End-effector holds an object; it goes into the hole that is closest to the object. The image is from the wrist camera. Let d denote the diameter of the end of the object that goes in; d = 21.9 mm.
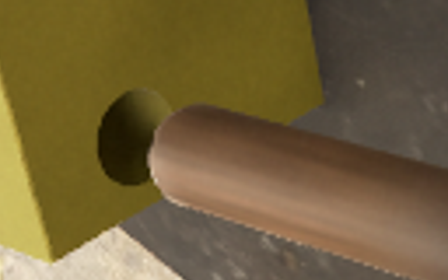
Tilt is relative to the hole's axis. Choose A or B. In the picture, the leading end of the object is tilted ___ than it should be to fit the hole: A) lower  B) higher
B
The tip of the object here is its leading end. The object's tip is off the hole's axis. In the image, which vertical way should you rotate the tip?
Down
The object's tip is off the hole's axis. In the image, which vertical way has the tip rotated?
Up
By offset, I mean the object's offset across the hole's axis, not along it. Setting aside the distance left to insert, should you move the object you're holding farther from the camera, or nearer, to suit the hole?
Farther
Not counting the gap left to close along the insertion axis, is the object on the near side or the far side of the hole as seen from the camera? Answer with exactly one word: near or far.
near
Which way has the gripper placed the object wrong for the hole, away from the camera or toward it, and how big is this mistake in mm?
Toward the camera, 5.5 mm.
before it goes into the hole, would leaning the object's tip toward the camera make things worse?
yes
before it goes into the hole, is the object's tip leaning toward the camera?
yes
